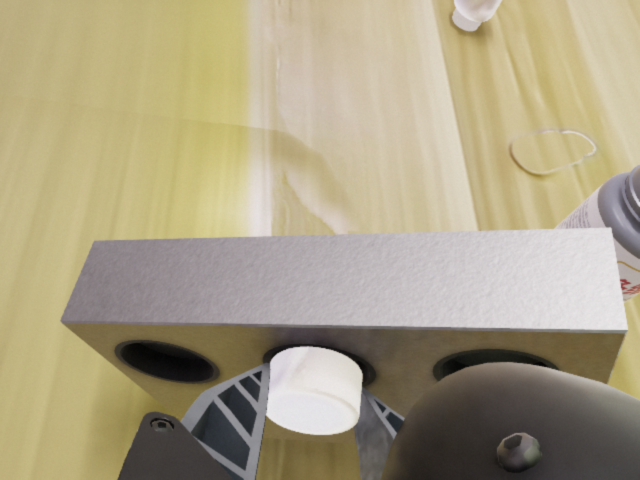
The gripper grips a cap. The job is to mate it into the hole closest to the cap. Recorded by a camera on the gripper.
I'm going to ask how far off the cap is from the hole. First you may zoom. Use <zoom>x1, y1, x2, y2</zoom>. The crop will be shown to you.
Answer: <zoom>180, 250, 380, 450</zoom>
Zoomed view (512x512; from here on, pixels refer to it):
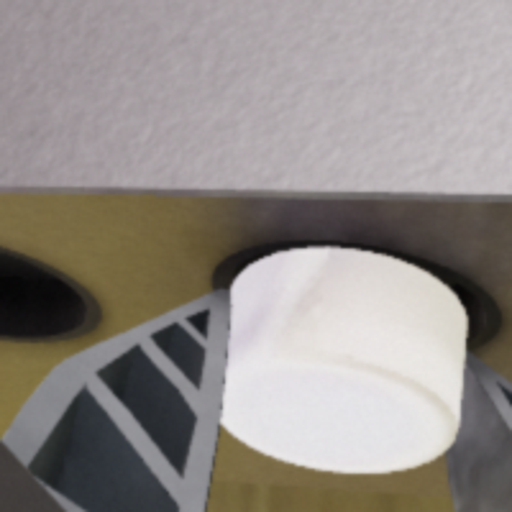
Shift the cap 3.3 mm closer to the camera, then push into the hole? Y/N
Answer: No. That move goes the wrong way. Tilt the cap's rear end 8° farther from the camera, pivoting on its leading end. Shift the cap 3.3 mm farther from the camera. Then guide it straight in.
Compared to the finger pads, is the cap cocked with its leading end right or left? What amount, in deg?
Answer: 0°
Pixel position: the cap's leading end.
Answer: (348, 307)
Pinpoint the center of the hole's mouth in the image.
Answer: (355, 304)
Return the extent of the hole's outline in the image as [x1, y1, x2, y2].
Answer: [228, 247, 486, 354]
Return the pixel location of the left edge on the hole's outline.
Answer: (226, 284)
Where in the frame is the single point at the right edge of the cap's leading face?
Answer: (466, 325)
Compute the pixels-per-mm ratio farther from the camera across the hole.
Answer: 3.2
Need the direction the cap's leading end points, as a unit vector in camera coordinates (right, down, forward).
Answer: [0.12, -0.74, 0.66]
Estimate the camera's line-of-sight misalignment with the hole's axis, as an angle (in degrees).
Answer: 68
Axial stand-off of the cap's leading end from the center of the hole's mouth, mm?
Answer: 1.9 mm
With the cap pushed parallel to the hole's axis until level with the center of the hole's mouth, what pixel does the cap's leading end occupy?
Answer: (351, 292)
